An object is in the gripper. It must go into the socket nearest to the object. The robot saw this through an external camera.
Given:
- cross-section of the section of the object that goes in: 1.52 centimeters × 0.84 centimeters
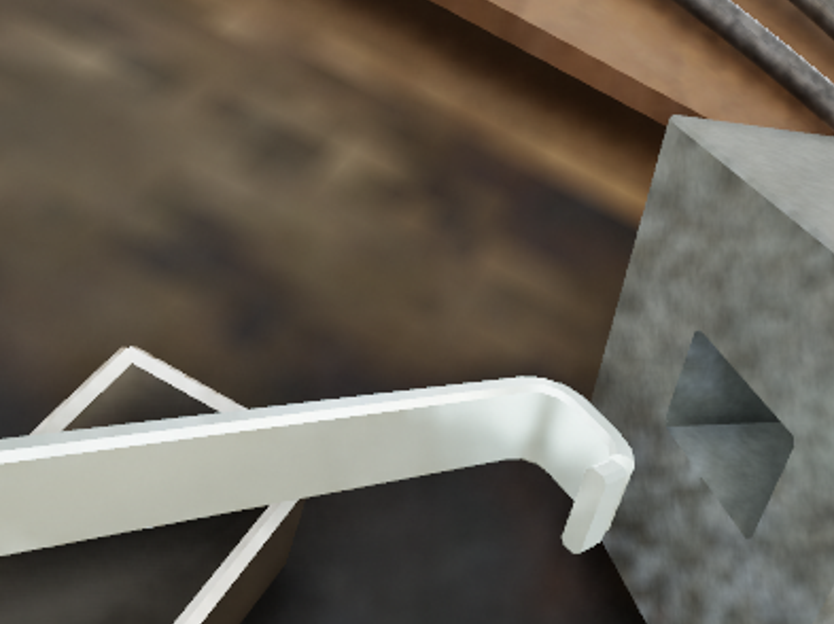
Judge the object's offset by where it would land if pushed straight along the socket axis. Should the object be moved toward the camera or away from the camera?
toward the camera
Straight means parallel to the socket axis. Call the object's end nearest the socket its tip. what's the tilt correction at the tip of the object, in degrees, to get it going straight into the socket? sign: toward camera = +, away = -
+14°
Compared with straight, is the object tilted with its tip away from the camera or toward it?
It's tilted with its tip away from the camera.
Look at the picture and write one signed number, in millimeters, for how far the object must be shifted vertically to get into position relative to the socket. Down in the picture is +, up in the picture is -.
-1 mm
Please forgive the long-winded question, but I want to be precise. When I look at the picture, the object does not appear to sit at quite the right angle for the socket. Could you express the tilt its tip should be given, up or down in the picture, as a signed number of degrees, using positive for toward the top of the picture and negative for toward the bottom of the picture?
-6°
